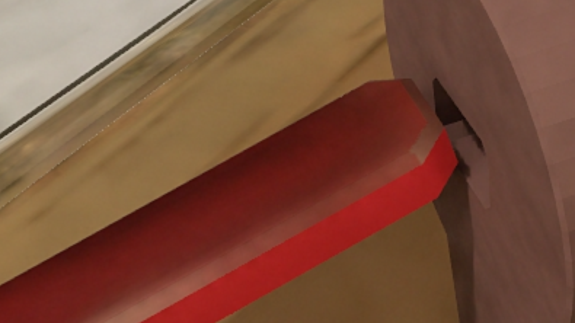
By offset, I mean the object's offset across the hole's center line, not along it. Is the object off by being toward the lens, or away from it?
Away from the lens, 2.7 mm.

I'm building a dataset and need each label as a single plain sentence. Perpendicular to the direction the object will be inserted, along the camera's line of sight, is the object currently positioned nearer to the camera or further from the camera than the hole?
It is positioned further from the camera.

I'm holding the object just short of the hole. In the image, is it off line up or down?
up

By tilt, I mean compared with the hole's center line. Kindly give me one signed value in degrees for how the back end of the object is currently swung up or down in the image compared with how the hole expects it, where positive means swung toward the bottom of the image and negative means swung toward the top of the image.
+10°

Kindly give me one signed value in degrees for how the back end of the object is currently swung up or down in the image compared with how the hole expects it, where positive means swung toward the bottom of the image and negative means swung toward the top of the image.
+10°

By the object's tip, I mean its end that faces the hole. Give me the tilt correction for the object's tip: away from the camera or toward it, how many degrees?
Away from the camera, 9°

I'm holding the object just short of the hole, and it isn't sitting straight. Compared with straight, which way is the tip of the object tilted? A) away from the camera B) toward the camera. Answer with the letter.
B

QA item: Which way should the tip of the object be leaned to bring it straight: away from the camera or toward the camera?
The tip should be leaned 9° away from the camera.
